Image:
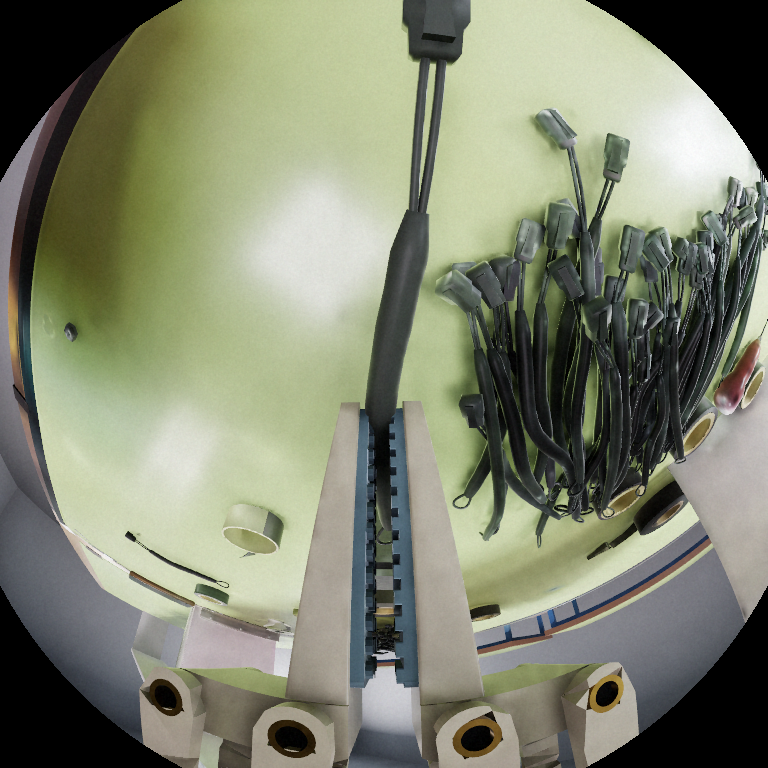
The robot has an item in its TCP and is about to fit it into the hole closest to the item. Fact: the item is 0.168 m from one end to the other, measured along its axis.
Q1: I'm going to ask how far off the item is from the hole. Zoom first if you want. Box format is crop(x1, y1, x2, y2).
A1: crop(340, 470, 440, 570)
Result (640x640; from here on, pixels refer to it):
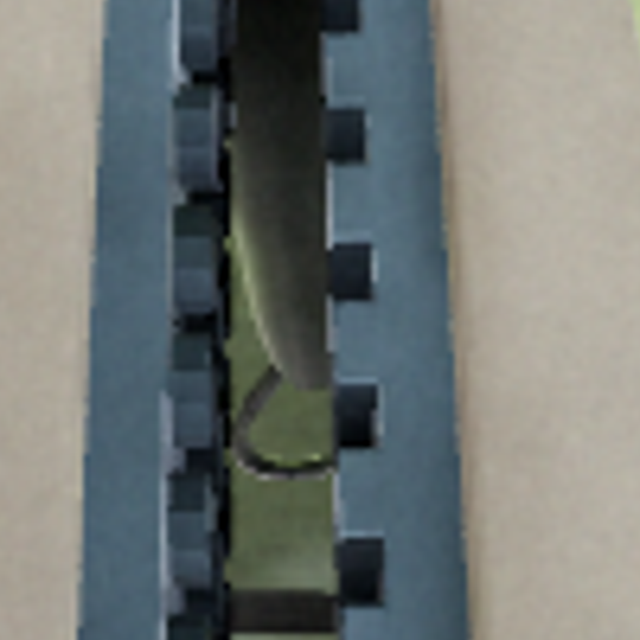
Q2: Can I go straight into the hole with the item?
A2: No. Swing the item's tail end 6 degrees away from the viewer, pivoting on its leading end. Move the item 6.1 mm toward the viewer. Then guide it straight in.
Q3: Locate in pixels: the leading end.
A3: (291, 473)
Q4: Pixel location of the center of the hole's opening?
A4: (278, 612)
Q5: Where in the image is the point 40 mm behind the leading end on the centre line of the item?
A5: (311, 233)
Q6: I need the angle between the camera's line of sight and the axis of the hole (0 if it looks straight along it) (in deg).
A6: 21 degrees
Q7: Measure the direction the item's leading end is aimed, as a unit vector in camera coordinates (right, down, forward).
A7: [-0.02, 0.76, 0.64]
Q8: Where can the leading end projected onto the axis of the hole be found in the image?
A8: (285, 548)
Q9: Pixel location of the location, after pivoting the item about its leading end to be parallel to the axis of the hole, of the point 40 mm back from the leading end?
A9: (321, 165)
